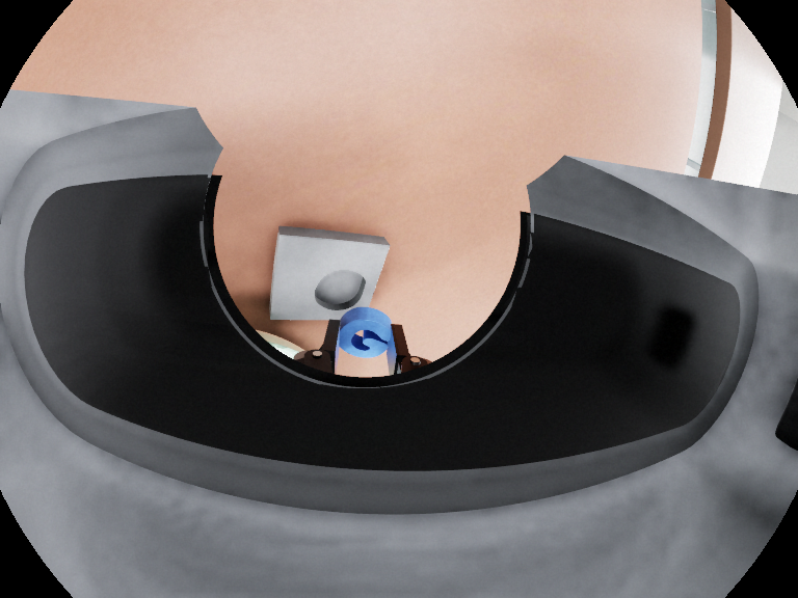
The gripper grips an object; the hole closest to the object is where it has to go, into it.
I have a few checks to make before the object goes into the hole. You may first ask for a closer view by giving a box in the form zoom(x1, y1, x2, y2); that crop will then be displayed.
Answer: zoom(280, 220, 420, 360)
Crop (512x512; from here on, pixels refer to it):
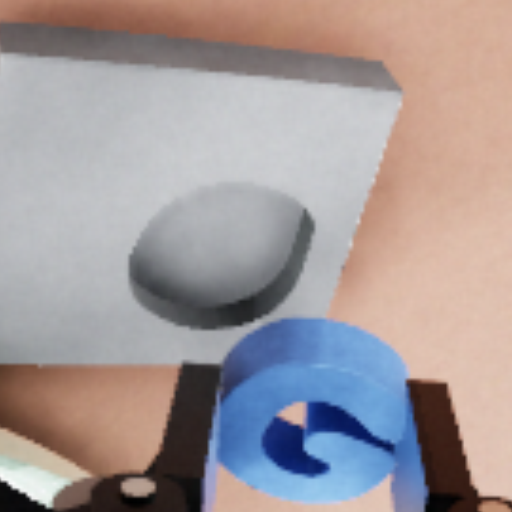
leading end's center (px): (311, 386)
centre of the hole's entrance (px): (222, 257)
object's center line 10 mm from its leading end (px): (310, 428)
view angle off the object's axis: 42°
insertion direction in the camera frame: [-0.36, -0.62, 0.69]
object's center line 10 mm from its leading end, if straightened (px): (329, 428)
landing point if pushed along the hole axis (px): (259, 260)

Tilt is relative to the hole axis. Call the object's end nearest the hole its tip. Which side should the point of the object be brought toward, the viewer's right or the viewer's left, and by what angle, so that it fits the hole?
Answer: The viewer's left, 16°

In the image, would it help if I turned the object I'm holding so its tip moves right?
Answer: No

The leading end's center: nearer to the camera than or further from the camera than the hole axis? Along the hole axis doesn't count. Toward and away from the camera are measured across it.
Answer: further

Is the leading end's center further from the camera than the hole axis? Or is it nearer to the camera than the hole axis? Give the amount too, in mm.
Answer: 4.0 mm further

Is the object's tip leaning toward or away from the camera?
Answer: It's leaning away from the camera.

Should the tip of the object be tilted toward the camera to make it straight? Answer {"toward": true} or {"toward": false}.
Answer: {"toward": true}
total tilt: 18°
